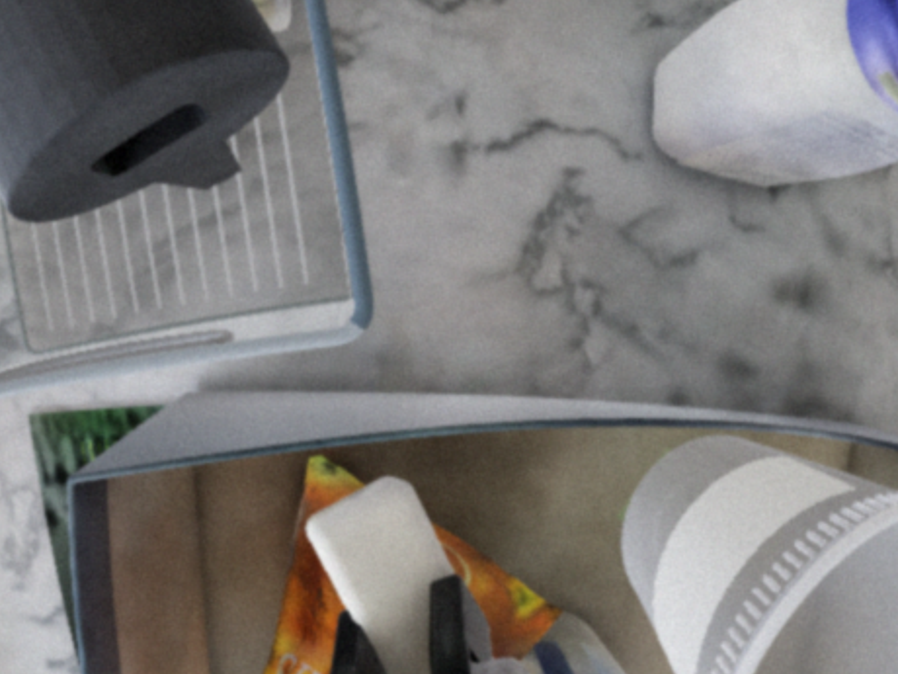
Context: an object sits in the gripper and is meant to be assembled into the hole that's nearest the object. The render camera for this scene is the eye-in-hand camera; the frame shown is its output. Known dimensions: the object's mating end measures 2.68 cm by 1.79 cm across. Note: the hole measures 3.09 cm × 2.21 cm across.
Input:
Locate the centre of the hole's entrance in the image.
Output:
(151, 140)
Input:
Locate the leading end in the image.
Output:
(351, 497)
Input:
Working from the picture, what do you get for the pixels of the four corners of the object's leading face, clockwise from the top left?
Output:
(301, 517), (388, 470), (405, 476), (310, 528)
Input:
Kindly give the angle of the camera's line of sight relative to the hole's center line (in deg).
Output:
72°
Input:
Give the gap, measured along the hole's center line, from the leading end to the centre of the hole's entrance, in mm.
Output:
101.3 mm
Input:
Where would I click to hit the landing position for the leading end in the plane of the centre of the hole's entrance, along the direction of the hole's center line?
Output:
(143, 116)
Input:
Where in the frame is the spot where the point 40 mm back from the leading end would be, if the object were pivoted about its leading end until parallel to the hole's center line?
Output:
(422, 629)
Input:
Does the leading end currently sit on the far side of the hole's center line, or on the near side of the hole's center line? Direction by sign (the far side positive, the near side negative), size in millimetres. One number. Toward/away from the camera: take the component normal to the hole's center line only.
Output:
-18.7
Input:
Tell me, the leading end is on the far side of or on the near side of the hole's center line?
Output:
near side
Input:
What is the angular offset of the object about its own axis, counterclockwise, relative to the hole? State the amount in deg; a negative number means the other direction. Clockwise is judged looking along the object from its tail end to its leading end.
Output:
-17
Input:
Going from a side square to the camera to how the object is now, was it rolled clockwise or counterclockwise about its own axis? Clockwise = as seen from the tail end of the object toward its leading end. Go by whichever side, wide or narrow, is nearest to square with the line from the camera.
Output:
clockwise
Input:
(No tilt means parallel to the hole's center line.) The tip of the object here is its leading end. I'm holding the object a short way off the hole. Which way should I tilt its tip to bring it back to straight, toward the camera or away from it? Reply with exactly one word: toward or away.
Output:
toward
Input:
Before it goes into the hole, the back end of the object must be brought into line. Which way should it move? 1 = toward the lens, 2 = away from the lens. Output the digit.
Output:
2
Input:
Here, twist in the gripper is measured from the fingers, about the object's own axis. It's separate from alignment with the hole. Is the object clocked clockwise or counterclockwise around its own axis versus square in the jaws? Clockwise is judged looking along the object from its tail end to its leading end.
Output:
clockwise
